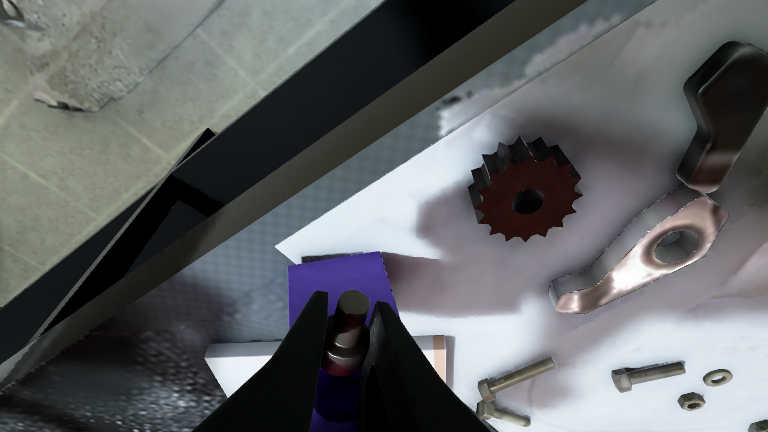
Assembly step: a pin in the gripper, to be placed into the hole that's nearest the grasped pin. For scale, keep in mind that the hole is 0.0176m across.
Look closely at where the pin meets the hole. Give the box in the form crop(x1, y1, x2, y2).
crop(220, 202, 450, 432)
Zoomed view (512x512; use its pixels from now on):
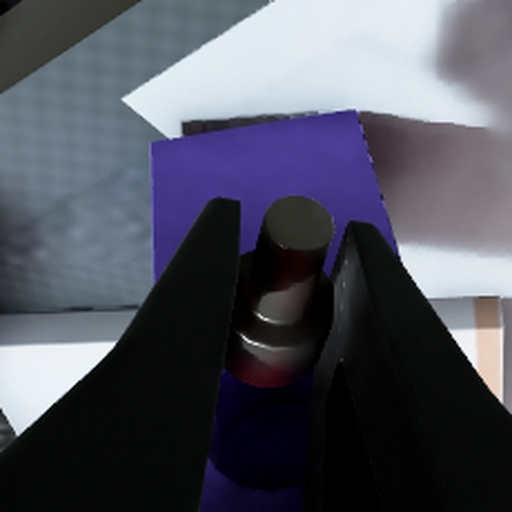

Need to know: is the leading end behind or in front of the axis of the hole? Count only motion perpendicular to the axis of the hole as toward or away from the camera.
Behind

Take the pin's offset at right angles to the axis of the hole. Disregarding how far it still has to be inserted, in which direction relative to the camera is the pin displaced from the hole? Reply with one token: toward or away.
away

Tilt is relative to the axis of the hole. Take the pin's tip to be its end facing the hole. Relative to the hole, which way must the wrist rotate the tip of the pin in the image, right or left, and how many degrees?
Right, 15 degrees

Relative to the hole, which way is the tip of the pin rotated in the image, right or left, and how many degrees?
Left, 15 degrees

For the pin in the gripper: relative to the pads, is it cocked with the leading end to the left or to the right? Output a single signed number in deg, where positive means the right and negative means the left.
1
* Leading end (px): [265, 335]
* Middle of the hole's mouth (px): [276, 415]
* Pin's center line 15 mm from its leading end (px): [291, 251]
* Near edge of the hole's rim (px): [288, 488]
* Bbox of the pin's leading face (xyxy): [207, 287, 323, 389]
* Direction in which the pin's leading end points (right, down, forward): [-0.23, 0.77, 0.60]
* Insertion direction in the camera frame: [0.04, 0.80, 0.59]
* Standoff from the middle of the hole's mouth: 12.7 mm
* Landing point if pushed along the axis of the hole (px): [277, 401]
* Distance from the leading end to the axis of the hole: 1.8 mm
